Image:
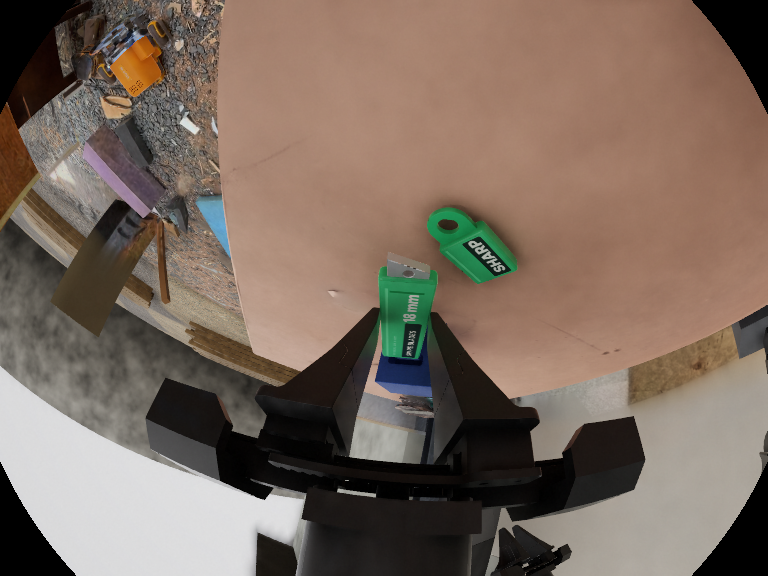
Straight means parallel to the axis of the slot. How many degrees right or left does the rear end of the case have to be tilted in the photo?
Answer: 20° left.
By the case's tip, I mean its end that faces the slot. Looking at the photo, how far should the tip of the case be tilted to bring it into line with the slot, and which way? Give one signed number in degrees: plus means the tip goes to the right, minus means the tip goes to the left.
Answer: 20°
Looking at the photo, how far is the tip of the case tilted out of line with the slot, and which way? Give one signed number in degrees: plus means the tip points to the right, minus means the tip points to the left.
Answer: -20°
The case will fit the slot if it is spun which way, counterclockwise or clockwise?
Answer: clockwise
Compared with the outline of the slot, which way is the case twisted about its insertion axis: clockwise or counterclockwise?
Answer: It's twisted counterclockwise.
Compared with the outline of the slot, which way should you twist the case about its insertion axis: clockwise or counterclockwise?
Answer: Twist it clockwise.
